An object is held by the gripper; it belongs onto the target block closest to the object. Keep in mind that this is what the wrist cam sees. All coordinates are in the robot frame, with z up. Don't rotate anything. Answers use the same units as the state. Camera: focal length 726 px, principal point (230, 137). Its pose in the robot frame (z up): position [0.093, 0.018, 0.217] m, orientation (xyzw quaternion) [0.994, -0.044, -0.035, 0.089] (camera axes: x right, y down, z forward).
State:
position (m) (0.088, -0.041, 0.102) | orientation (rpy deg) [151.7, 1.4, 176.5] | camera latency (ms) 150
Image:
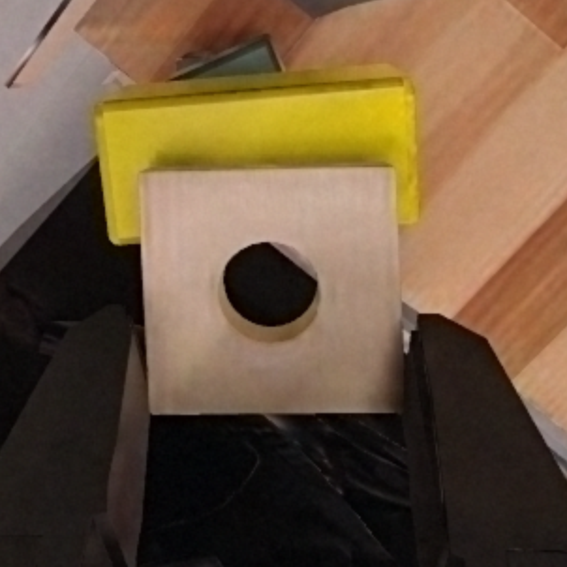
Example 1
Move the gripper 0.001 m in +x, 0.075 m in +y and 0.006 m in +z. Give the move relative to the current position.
(0.001, 0.075, 0.006)
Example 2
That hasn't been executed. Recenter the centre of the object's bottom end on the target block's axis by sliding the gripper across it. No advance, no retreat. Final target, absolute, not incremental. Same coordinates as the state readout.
(0.087, -0.021, 0.102)
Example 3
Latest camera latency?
150 ms
